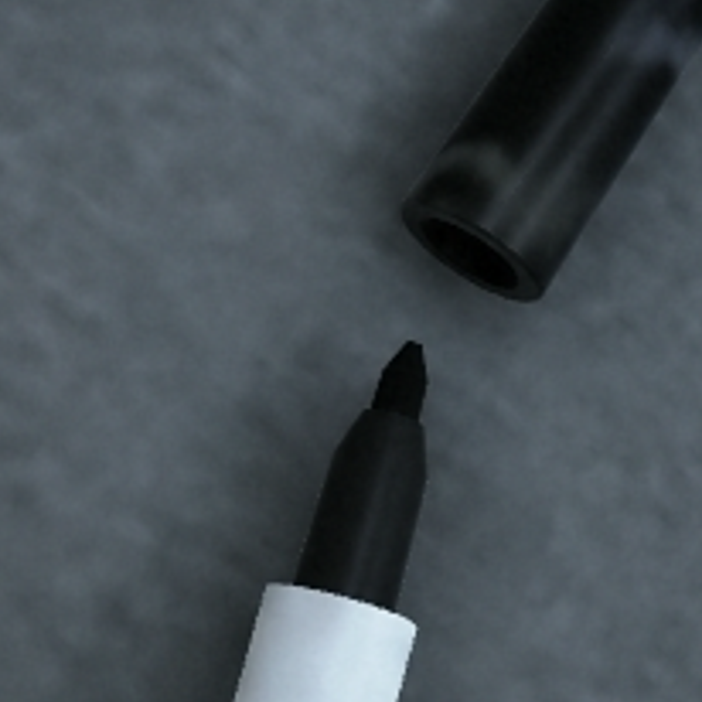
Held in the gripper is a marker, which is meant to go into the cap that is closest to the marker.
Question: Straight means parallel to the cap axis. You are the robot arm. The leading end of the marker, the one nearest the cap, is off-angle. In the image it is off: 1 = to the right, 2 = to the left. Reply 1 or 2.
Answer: 2
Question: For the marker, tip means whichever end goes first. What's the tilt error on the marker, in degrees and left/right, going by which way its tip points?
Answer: 17° left
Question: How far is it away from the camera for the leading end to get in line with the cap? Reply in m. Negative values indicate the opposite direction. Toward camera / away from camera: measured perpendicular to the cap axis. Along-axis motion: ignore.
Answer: 0.0019
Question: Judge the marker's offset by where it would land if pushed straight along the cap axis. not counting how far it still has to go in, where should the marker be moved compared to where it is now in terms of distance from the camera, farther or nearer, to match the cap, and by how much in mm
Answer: farther, 1.9 mm
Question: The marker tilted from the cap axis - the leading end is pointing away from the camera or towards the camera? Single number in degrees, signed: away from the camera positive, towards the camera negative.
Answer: 5
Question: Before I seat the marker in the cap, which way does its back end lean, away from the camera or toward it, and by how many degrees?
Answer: Toward the camera, by 5 degrees.
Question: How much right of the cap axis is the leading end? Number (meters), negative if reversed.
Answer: 0.0003
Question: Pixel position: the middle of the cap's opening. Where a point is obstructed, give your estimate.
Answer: [468, 254]
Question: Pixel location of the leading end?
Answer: [414, 344]
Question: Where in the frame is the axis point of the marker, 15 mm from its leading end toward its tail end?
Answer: [367, 513]
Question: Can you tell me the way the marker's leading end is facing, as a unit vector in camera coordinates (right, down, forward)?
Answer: [0.25, -0.92, 0.28]
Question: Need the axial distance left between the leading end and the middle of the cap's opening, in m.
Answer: 0.0097
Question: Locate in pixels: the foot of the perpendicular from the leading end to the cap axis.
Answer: [408, 346]
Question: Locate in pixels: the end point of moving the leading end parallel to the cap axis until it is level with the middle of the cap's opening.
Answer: [475, 251]
